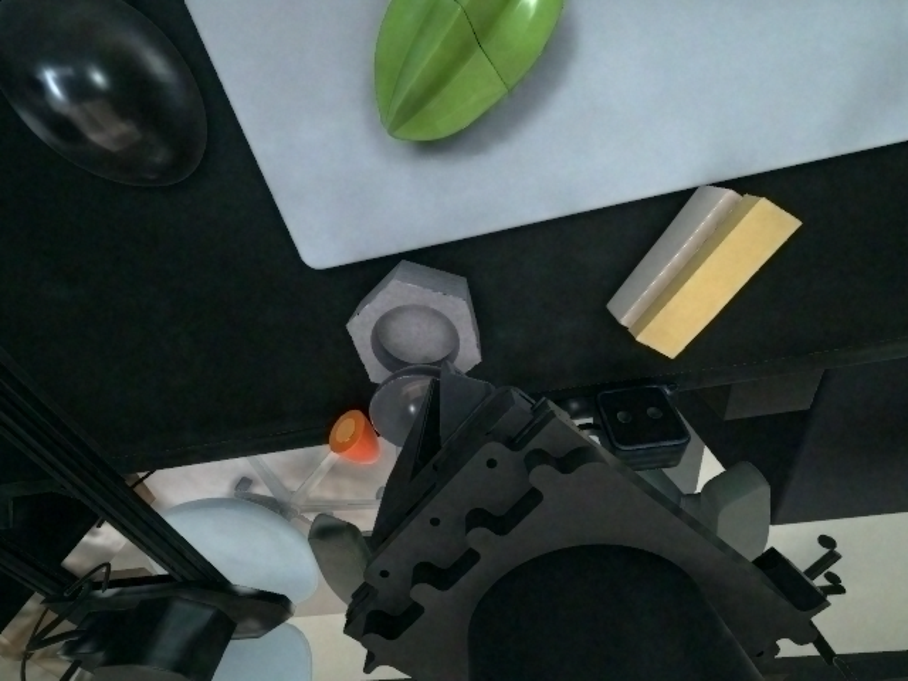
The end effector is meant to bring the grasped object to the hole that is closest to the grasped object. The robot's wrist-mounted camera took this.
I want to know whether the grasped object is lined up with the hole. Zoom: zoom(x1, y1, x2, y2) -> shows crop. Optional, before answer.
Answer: zoom(320, 290, 510, 480)
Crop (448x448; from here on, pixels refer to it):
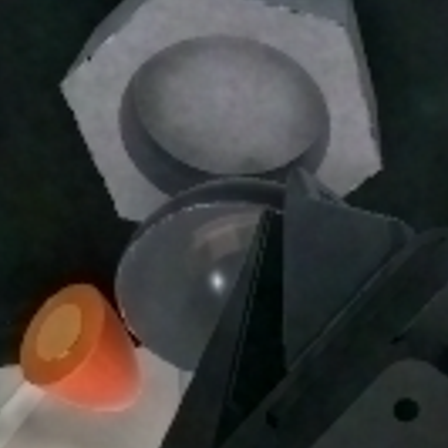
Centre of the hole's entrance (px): (224, 129)
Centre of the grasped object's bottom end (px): (251, 220)
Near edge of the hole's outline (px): (240, 34)
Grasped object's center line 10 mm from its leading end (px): (247, 248)
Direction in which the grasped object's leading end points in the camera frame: [0.03, -0.53, 0.85]
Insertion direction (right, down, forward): [0.02, -0.51, 0.86]
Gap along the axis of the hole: 7.8 mm
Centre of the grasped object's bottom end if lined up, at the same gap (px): (220, 147)
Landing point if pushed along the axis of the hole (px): (254, 200)
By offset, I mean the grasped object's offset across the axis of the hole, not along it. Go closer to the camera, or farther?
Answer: Closer.
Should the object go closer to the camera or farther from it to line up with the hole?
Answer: Closer
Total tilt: 2 degrees
